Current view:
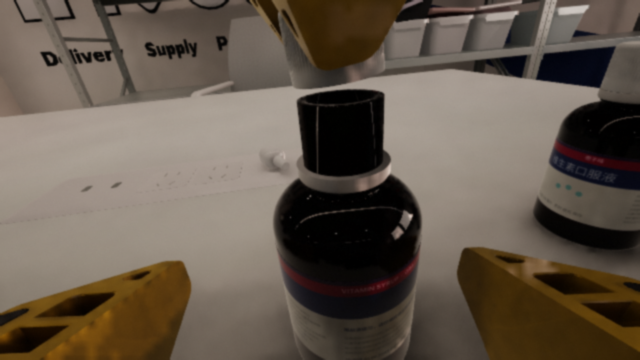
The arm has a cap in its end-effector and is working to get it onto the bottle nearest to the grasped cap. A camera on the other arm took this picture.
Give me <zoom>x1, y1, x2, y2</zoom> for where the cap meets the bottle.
<zoom>280, 10, 430, 160</zoom>
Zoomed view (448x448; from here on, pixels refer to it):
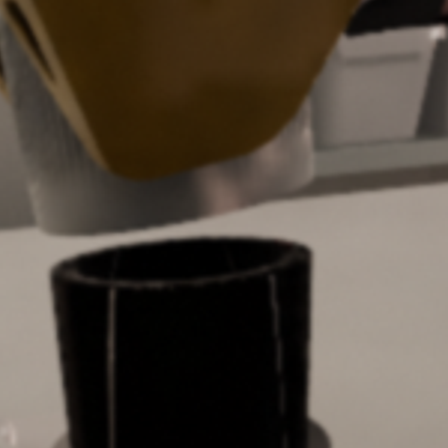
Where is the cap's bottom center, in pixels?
(172, 200)
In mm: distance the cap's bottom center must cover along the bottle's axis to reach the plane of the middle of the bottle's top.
4 mm
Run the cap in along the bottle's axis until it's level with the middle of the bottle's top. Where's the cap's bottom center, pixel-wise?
(174, 238)
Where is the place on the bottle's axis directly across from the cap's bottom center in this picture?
(176, 216)
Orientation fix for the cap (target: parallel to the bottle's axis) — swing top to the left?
no
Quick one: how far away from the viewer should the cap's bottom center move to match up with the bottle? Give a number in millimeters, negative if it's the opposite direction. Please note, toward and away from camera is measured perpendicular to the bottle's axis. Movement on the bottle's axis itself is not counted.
-11
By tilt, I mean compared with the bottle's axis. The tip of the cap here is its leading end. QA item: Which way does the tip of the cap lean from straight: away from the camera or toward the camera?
The tip leans 1.6° away from the camera.
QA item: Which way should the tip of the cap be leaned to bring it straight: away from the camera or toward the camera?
The tip should be leaned 1.6° toward the camera.
